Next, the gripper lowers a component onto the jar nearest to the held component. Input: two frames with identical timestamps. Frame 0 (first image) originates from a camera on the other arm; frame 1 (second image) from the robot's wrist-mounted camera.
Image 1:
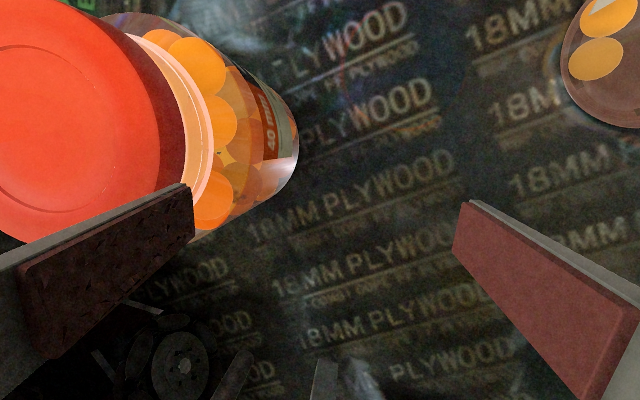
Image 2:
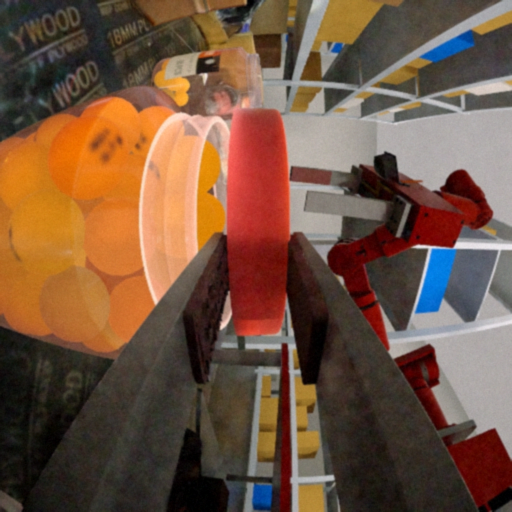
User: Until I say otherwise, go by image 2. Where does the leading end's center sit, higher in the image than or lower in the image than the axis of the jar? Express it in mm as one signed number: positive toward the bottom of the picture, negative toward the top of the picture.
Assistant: -0.4

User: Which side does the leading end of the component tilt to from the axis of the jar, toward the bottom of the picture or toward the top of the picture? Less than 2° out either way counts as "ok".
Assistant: ok

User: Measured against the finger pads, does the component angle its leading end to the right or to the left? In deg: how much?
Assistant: 89° left

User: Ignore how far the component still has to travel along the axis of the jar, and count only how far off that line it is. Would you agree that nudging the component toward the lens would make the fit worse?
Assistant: Yes

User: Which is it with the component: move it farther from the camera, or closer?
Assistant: Move it farther from the camera, 2.2 mm.

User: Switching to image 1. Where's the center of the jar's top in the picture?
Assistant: (93, 138)

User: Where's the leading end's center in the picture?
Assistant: (77, 135)

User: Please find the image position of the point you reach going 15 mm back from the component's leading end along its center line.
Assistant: (50, 134)

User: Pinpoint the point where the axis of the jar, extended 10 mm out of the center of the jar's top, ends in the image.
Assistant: (76, 137)

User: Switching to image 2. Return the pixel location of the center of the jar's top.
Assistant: (226, 222)

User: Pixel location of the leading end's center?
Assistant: (239, 221)

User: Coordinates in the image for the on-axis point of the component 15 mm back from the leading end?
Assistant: (265, 221)

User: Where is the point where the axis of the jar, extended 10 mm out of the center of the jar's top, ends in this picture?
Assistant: (243, 222)

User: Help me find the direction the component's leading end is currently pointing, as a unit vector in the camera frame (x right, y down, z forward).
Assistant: [-1.00, 0.00, 0.00]

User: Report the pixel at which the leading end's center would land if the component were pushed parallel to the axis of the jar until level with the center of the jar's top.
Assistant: (225, 222)

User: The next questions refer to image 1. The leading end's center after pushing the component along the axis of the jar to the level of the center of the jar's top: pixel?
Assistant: (90, 135)
